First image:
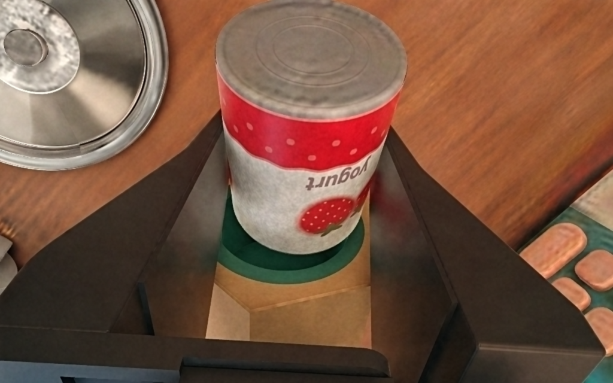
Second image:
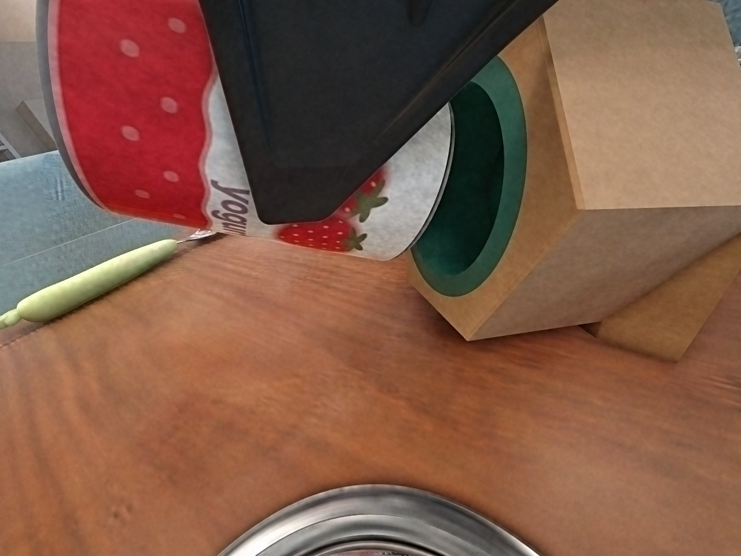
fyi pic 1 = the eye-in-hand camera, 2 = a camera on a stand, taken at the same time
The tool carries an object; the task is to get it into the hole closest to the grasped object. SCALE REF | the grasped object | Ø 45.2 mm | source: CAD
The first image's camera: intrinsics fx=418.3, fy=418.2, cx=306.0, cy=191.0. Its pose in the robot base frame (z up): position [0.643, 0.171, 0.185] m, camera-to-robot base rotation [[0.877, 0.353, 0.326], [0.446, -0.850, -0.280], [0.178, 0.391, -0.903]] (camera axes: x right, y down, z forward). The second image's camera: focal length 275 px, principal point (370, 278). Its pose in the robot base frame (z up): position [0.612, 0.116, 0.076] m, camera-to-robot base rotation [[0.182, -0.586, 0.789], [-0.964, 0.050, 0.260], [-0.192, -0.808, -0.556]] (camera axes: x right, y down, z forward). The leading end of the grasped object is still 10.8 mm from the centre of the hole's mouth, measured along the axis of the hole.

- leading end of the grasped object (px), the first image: (297, 198)
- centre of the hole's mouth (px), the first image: (283, 220)
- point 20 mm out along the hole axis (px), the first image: (286, 176)
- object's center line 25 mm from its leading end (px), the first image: (302, 150)
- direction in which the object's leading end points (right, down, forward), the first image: [-0.07, 0.59, 0.80]
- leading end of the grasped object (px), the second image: (400, 181)
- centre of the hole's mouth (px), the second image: (442, 188)
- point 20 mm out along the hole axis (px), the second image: (371, 189)
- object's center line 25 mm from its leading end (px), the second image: (310, 153)
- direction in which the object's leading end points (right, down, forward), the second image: [0.91, 0.13, 0.40]
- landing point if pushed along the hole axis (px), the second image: (435, 181)
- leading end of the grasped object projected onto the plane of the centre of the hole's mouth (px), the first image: (295, 221)
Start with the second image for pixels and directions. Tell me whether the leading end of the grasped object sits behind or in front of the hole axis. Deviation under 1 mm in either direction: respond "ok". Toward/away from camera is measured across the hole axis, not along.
behind
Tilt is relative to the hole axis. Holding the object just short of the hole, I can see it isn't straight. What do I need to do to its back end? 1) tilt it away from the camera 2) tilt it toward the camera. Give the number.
1
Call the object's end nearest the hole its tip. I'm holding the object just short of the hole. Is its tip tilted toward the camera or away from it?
Away from the camera.
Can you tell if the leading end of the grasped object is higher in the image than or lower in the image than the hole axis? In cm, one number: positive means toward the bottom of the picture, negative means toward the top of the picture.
-0.19
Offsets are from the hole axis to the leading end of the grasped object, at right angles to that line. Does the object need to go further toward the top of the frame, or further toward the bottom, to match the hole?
Further toward the bottom
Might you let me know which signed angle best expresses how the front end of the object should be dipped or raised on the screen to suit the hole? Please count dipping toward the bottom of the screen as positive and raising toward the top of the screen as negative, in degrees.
-15°
